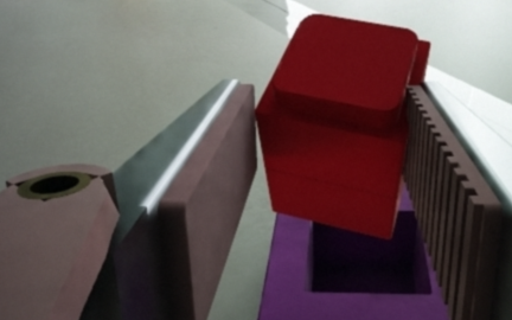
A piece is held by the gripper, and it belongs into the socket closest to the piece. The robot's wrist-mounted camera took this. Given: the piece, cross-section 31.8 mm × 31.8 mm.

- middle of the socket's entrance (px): x=366, y=247
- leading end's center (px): x=345, y=177
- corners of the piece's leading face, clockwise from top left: x=307, y=123, x=413, y=145, x=391, y=240, x=271, y=211
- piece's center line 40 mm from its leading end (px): x=347, y=69
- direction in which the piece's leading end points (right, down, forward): [0.01, 0.64, 0.77]
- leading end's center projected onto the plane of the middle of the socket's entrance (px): x=345, y=248
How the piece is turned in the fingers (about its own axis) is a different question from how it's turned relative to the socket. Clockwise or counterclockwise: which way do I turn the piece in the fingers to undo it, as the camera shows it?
counterclockwise
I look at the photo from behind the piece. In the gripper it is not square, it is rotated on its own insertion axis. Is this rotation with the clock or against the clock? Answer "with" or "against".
with
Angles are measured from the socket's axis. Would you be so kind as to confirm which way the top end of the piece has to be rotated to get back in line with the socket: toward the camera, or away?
Away
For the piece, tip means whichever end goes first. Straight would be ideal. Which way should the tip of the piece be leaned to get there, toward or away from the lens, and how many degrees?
Toward the lens, 18°
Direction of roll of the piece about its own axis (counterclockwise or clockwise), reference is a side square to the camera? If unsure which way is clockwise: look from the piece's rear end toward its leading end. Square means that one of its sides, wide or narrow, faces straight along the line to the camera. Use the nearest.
clockwise
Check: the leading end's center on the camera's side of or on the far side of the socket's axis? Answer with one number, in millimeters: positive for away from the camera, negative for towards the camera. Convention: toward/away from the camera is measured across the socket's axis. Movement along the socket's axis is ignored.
0
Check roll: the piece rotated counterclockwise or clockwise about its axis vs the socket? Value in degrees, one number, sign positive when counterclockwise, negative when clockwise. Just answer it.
-14
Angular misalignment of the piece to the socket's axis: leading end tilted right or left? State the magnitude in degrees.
left, 1 deg
